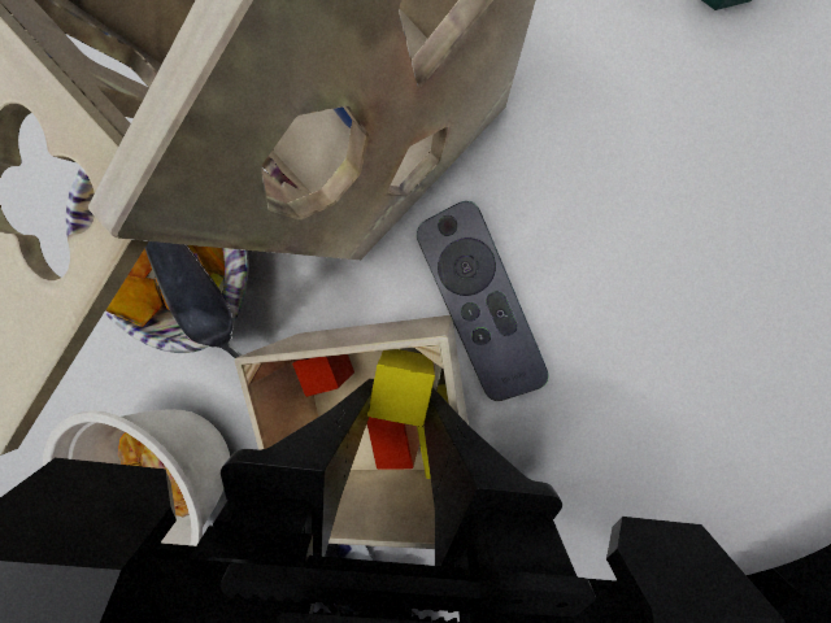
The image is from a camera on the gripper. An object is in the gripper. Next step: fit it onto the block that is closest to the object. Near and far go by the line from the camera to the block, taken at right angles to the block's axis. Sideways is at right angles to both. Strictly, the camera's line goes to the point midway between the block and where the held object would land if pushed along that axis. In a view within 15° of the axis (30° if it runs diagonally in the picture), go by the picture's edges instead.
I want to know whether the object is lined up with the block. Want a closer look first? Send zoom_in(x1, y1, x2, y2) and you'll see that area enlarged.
zoom_in(360, 320, 490, 450)
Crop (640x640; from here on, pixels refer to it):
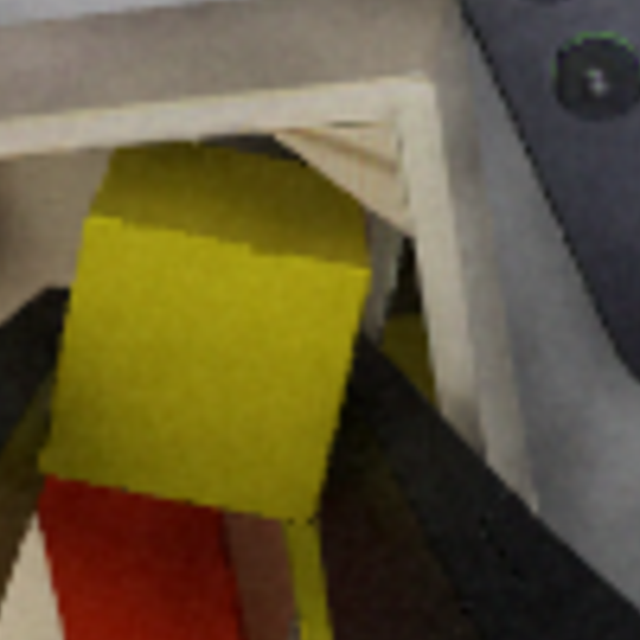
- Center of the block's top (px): (287, 246)
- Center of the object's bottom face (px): (218, 260)
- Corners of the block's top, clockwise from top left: (197, 118), (419, 169), (376, 374), (162, 319)
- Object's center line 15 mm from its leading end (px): (210, 318)
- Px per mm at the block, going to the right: 7.6
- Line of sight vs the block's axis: 25 deg
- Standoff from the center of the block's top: 13.0 mm
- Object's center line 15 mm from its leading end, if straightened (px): (188, 315)
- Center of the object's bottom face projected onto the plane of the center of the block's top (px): (240, 220)
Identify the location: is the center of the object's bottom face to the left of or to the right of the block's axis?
Left
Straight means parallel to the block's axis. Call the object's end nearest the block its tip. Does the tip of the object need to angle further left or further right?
Further right
